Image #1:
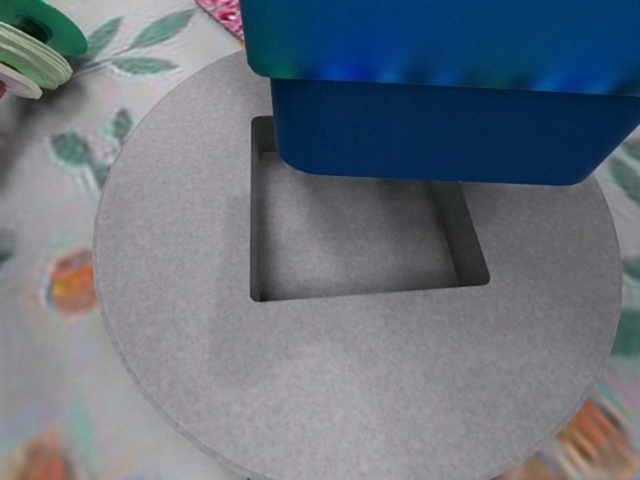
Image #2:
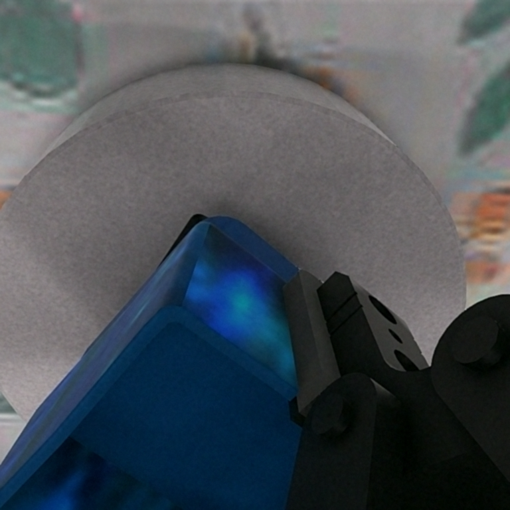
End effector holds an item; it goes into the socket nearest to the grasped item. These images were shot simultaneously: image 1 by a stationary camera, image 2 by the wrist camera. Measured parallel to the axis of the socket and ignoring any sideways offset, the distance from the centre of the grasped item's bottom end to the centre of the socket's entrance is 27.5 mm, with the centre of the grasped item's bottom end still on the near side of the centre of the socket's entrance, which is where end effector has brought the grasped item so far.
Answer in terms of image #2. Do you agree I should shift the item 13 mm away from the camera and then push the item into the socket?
Not yet. Tilt the item's back end 6.5 degrees right and 7.2 degrees away from the camera, pivoting on its leading end. Turn it 6.5 degrees counterclockwise, as seen from its back end. Then make that move, and push it straight in.
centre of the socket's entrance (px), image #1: (357, 189)
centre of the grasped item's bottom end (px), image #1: (415, 88)
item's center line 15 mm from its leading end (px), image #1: (438, 11)
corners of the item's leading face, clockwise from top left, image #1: (294, 23), (505, 34), (606, 189), (270, 174)
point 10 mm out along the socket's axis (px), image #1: (362, 168)
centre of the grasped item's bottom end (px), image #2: (233, 362)
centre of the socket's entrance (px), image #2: (230, 337)
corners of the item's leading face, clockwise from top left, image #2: (216, 200), (403, 354), (246, 490), (68, 369)
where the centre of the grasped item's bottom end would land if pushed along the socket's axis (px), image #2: (228, 300)
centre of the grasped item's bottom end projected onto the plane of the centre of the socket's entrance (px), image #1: (389, 165)

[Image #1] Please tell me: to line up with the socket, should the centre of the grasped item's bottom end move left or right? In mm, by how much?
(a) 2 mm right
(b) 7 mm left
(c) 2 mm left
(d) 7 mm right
b

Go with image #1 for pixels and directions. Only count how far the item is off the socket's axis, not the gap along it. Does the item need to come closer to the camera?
Yes.

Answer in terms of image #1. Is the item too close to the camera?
No.
